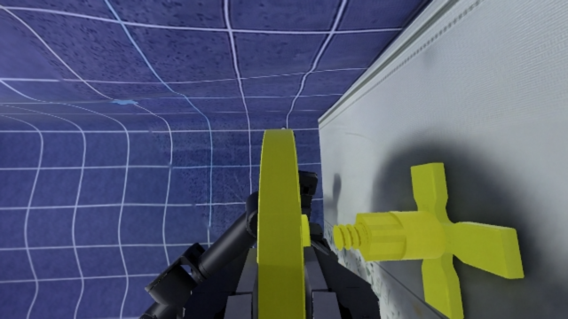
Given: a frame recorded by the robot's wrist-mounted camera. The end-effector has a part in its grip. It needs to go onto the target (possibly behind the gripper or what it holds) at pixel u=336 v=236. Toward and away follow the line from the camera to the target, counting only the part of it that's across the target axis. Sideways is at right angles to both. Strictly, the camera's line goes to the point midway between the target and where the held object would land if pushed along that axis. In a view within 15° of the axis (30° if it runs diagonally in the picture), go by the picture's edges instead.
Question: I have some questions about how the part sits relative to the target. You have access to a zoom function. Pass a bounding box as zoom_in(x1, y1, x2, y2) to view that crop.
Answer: zoom_in(250, 190, 360, 300)
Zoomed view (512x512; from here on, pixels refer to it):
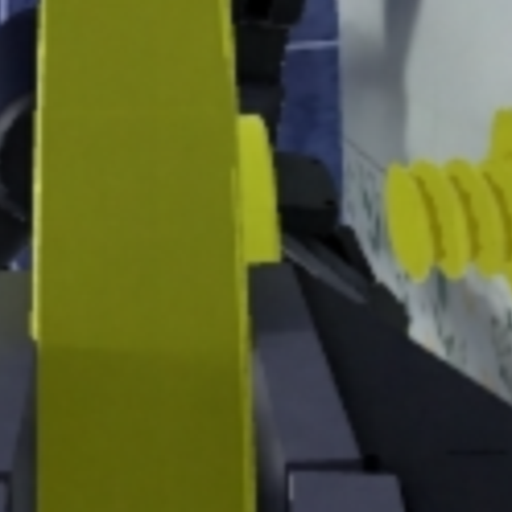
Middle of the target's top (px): (401, 218)
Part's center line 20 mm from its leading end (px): (160, 227)
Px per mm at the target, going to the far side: 1.6

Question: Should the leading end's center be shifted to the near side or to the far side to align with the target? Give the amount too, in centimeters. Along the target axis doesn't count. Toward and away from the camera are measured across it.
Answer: Hard to tell from this view: somewhere between 1.10 cm to the near side and 0.10 cm to the far side. A closer look or another angle would help.
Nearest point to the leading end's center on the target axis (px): (267, 223)
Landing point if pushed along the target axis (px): (397, 220)
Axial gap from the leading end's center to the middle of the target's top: 2.59 cm

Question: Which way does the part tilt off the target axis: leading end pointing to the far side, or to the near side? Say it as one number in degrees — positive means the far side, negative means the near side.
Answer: -3.5
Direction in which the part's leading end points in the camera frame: [1.00, -0.02, 0.02]
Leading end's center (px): (265, 225)
